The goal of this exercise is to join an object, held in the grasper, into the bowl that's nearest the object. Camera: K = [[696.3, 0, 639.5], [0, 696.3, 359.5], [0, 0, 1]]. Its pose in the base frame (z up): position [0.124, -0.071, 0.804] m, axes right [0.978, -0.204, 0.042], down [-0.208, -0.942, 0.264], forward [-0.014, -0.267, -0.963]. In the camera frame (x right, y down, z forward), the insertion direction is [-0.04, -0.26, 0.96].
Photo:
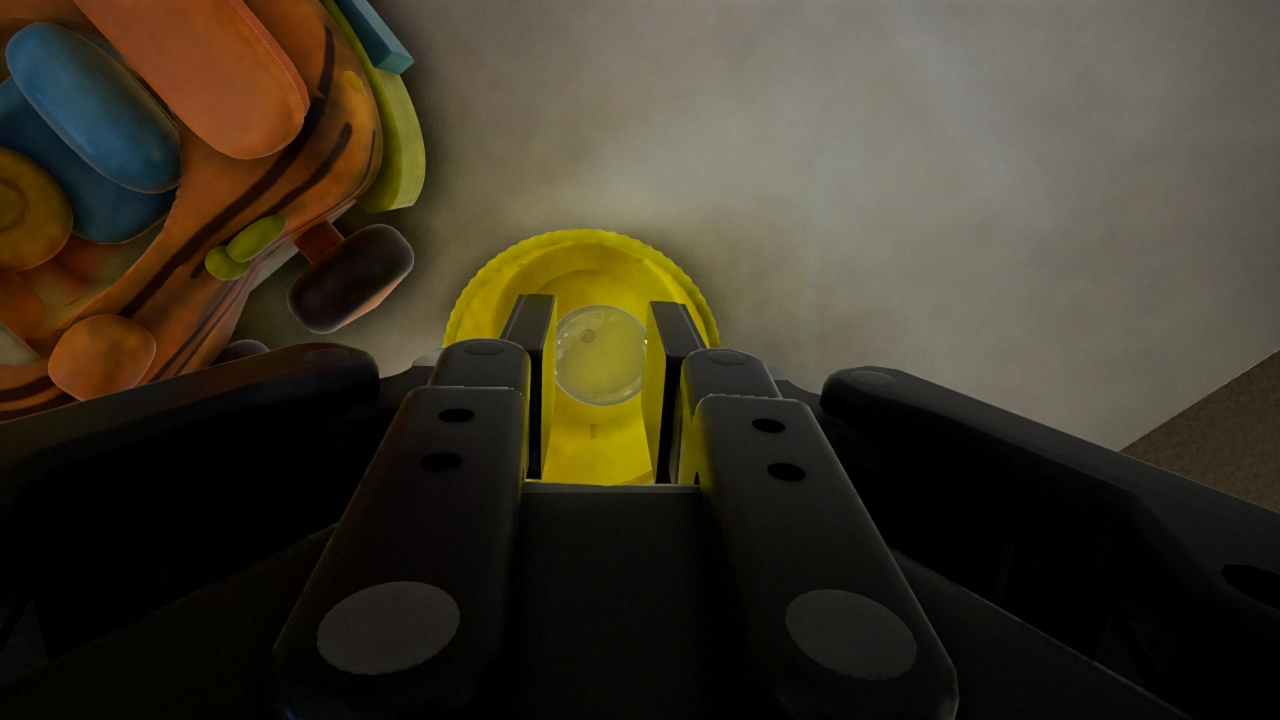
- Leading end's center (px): [601, 351]
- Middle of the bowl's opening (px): [583, 372]
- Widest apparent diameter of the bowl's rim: 259 px
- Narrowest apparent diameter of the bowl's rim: 247 px
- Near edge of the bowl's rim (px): [594, 241]
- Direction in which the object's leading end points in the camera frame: [-0.05, -0.42, 0.91]
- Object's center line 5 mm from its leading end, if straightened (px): [600, 358]
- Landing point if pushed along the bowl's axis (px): [601, 346]
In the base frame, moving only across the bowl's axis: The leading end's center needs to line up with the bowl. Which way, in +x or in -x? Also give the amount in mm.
5 mm -x
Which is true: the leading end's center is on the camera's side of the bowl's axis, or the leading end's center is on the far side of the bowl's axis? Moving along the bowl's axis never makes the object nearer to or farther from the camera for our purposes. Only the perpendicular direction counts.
Camera's side
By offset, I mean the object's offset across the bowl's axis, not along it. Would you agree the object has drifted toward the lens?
Yes
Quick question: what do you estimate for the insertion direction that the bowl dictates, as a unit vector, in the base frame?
[0.00, 0.00, -1.00]
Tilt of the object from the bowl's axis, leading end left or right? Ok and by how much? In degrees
1.3 degrees left
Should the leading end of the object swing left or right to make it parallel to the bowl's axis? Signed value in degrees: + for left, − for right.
-1.3
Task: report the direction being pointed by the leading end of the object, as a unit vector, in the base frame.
[0.03, 0.16, -0.99]
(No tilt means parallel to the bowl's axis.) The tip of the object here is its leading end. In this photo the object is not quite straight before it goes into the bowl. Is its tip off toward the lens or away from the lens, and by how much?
Toward the lens, 9.2°
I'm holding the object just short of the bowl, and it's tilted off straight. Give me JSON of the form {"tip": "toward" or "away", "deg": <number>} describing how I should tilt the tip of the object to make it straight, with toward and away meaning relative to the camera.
{"tip": "away", "deg": 9.2}
